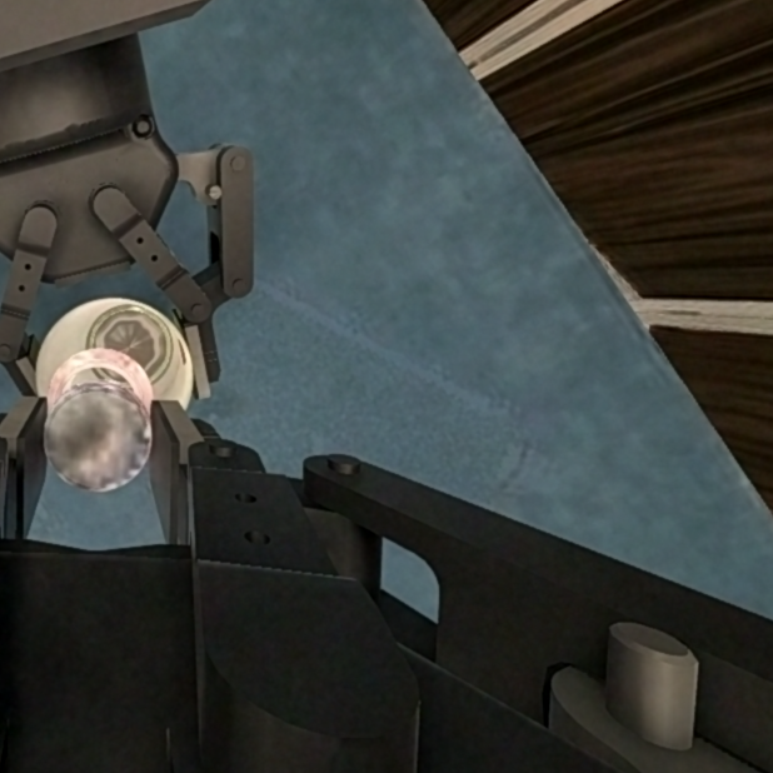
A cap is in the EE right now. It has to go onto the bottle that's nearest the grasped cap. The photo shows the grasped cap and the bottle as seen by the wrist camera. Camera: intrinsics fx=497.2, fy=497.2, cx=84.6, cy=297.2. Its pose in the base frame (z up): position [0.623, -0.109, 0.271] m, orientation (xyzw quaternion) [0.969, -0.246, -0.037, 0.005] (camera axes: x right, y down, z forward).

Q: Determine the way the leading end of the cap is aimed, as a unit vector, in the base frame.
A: [-0.03, 0.02, -1.00]

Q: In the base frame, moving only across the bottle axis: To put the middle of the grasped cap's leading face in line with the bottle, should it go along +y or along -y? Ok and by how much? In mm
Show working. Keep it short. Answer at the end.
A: Move right ≈ -1.3 mm, along [0.80, -0.60, 0.00]
Move farther from the camera ≈ -5.3 mm, along [-0.60, -0.80, 0.00]
y: -1.3 × -0.6 + -5.3 × -0.8 = 5.0 mm
Final answer: +y, 5.0 mm

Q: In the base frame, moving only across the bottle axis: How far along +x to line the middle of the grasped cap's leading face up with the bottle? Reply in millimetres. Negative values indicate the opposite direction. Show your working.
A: Move right ≈ -1.3 mm, along [0.80, -0.60, 0.00]
Move farther from the camera ≈ -5.3 mm, along [-0.60, -0.80, 0.00]
x: -1.3 × 0.8 + -5.3 × -0.6 = 2.1 mm
Final answer: 2.1

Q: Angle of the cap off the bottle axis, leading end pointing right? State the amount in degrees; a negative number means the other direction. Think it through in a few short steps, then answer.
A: Leading end at (99, 431)
10 mm back along its center line: (98, 442)
If it were straight, that would be at (97, 442)
The difference has a component of 1.5 px right
At about 4.03 px/mm, that's 1.5 / 4.03 = 0.4 mm
Its tail end leans asin(0.4 / 10) = 2° that way, so its leading end points left
Final answer: -2

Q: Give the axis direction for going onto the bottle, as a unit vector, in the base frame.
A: [0.00, 0.00, -1.00]

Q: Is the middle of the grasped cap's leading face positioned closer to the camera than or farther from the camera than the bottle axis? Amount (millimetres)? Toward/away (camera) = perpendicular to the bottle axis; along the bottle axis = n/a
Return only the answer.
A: Farther, 5.3 mm

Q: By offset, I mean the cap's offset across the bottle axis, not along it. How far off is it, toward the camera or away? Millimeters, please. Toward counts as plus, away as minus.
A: -5.3 mm

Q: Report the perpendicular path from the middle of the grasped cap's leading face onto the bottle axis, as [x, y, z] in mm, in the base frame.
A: [2.1, 5.0, 0.0]
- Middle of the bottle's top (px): (98, 406)
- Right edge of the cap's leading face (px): (151, 439)
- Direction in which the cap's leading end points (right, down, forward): [0.03, -0.03, 1.00]

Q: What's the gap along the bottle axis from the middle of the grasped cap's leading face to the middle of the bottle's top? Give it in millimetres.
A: Unclear from nearly end-on: roughly 0 to 14 mm. A side view would help.
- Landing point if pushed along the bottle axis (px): (99, 425)
